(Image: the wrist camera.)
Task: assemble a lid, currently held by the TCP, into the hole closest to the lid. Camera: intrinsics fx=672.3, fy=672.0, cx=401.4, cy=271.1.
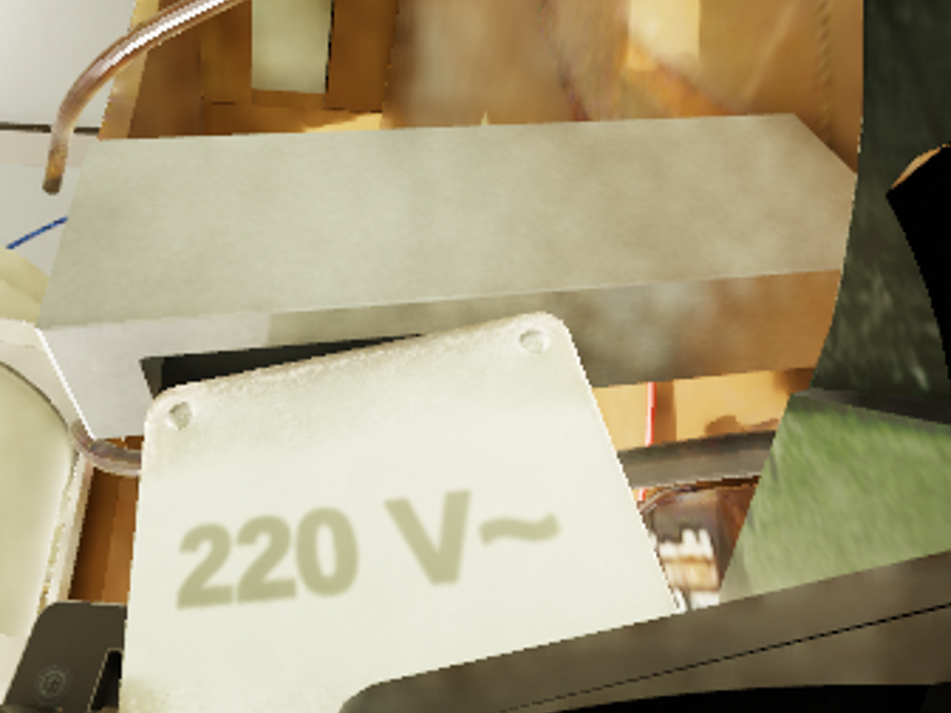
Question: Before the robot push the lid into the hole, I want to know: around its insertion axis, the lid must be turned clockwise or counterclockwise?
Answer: Clockwise

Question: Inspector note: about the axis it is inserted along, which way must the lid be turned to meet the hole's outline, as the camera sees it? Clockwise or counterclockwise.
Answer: clockwise

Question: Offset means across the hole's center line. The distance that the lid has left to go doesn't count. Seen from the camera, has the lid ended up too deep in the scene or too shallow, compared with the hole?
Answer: Too shallow

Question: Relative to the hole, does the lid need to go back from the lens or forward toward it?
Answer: Back from the lens, 1.6 mm.

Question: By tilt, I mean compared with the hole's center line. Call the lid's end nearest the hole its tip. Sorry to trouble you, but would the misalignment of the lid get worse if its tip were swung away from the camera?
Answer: No

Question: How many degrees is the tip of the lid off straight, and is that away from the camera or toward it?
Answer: 4°, toward the camera
